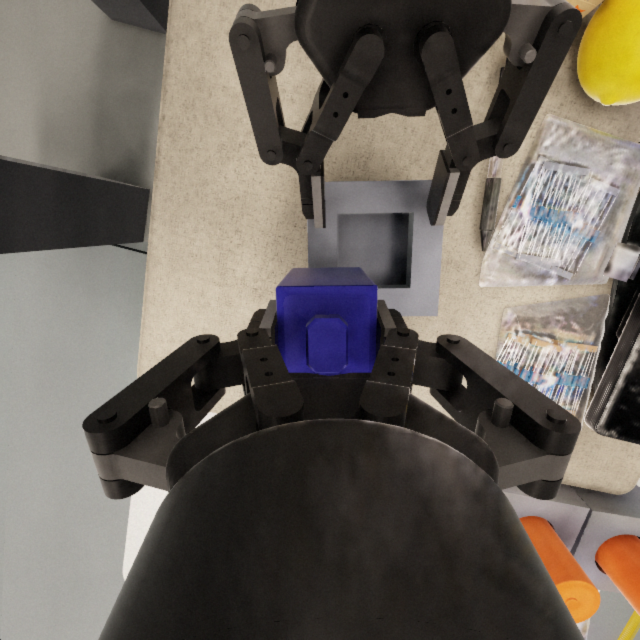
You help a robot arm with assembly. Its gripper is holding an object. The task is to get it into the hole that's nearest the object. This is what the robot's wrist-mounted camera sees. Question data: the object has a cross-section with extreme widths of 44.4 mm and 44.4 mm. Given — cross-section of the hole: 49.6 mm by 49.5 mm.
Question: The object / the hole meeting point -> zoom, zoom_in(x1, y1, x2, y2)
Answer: zoom_in(160, 150, 440, 430)
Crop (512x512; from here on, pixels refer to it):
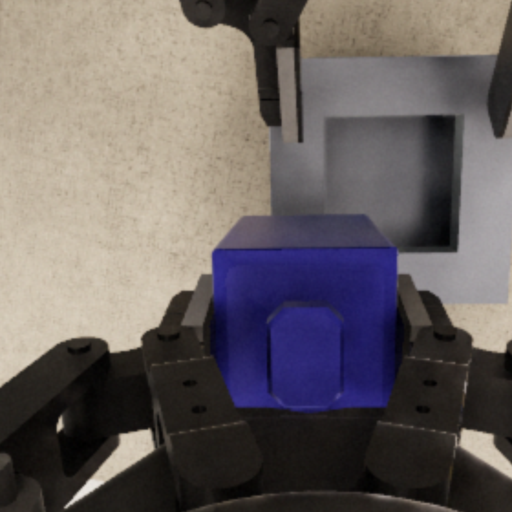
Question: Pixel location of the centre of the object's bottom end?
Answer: (304, 277)
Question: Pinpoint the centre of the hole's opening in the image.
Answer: (392, 185)
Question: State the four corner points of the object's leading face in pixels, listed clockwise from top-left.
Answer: (239, 215), (367, 213), (366, 337), (243, 338)
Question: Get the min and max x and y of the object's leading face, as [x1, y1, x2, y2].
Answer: [239, 213, 367, 338]
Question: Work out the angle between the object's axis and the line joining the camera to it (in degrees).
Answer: 11.0
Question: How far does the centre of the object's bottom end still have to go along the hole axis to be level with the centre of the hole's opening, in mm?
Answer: Can't tell exactly when looking along the axis: about 6 to 32 mm. A side view would settle it.
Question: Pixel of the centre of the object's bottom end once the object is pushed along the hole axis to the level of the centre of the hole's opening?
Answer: (304, 270)
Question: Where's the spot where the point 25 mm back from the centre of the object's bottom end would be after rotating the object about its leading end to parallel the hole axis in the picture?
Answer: (303, 292)
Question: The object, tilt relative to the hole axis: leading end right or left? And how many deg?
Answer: 0.9° left
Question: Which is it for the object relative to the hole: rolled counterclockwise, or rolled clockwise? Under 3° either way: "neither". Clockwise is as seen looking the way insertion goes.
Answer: neither
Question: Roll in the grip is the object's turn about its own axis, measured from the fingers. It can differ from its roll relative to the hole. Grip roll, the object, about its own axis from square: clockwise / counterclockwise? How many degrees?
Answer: 0.8° counterclockwise
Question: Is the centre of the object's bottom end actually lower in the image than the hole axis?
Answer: yes
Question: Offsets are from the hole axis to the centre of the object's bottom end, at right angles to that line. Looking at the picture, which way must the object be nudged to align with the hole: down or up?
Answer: Up
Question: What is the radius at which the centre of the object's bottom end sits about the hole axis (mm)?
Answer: 44.4
